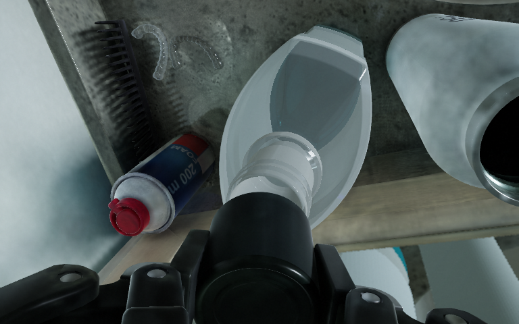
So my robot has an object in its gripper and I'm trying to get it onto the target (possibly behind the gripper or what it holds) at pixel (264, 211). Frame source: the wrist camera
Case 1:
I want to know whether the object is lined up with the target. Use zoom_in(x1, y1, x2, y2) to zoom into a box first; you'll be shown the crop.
zoom_in(130, 64, 390, 324)
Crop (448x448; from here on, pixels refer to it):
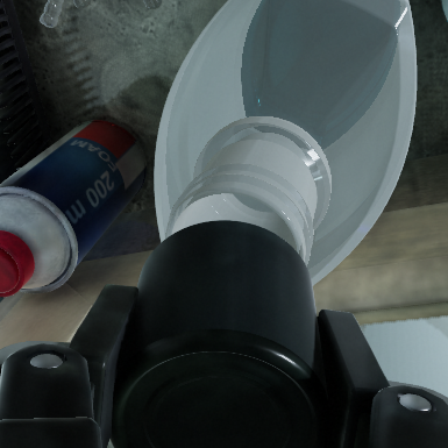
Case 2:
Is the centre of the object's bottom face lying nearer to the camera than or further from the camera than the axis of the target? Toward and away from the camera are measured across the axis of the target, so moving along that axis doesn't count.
Further
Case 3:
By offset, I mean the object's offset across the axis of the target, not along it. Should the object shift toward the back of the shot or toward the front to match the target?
Toward the front
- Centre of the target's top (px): (232, 253)
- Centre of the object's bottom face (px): (225, 294)
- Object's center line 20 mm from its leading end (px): (221, 351)
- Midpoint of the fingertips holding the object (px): (222, 338)
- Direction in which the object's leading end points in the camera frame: [0.04, -0.41, 0.91]
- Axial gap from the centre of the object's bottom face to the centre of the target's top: 6 mm
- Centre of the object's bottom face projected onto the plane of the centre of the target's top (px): (230, 280)
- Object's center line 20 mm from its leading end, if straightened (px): (204, 348)
